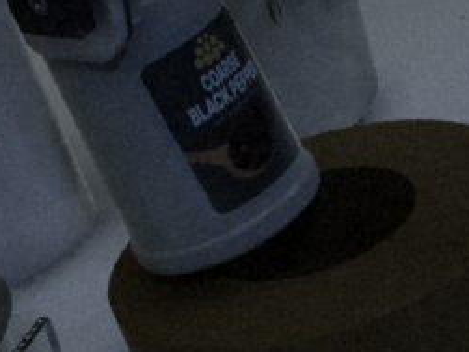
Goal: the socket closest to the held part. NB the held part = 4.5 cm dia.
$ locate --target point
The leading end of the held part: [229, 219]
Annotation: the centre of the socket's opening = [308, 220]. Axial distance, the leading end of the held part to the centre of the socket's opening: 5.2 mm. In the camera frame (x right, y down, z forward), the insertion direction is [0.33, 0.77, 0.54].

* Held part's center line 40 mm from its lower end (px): [148, 57]
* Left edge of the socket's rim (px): [205, 256]
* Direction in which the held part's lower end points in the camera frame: [0.43, 0.75, 0.49]
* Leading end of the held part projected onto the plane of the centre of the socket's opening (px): [236, 238]
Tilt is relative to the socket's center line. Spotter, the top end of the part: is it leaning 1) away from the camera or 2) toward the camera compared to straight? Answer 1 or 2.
1
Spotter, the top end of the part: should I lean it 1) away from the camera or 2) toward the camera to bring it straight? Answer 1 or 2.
2
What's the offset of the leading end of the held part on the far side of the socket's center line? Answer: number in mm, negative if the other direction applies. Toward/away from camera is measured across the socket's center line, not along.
4
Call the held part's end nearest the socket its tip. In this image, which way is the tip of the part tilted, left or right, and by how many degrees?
Right, 7 degrees
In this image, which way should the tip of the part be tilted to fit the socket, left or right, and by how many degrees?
Left, 7 degrees
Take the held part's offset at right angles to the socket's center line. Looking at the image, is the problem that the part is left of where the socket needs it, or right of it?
It's left of it.
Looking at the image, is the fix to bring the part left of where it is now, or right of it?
The fix is to bring it right.
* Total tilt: 7 deg
